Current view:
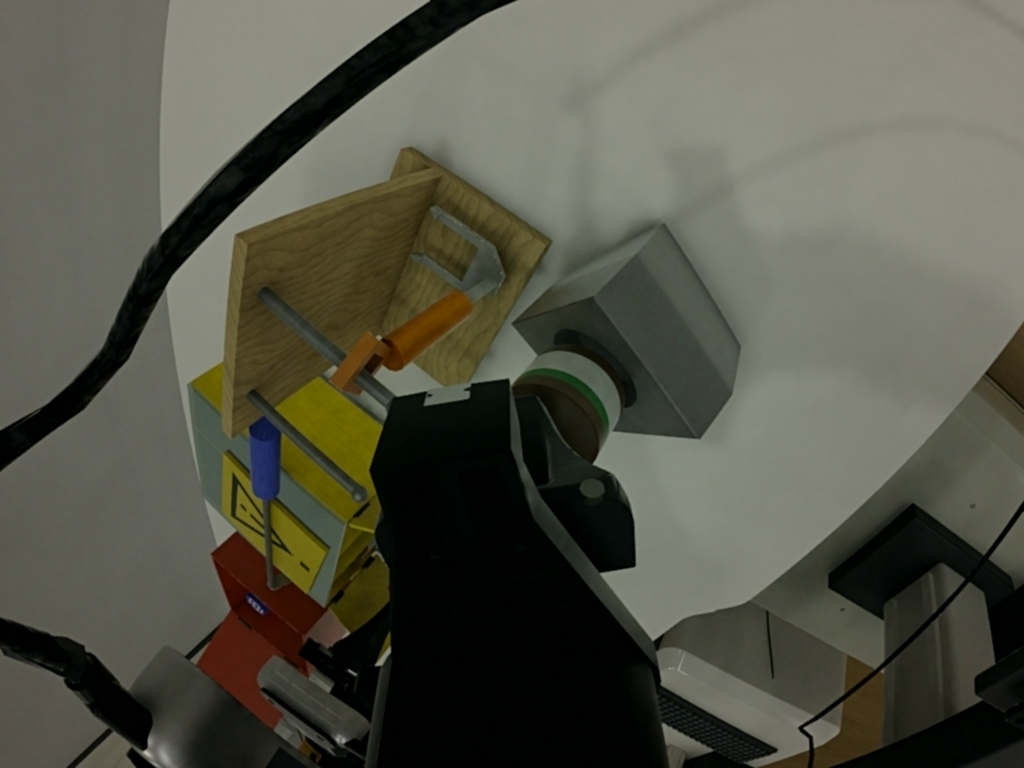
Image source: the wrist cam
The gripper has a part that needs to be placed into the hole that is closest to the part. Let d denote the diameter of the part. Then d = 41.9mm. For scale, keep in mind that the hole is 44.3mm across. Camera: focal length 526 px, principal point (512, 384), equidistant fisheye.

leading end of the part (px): (577, 387)
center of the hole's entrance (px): (593, 369)
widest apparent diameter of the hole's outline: 106 px
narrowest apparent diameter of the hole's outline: 44 px
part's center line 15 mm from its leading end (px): (563, 407)
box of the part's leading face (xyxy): [532, 342, 625, 428]
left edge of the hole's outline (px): (554, 334)
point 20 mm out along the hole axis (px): (563, 402)
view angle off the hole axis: 65°
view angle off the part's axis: 40°
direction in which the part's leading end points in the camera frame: [0.46, -0.52, 0.72]
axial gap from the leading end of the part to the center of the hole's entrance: 10.9 mm
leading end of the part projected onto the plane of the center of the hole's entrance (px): (594, 369)
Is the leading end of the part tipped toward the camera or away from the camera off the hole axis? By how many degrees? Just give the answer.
28° away
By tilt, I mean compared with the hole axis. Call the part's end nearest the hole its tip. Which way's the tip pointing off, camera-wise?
Away from the camera.
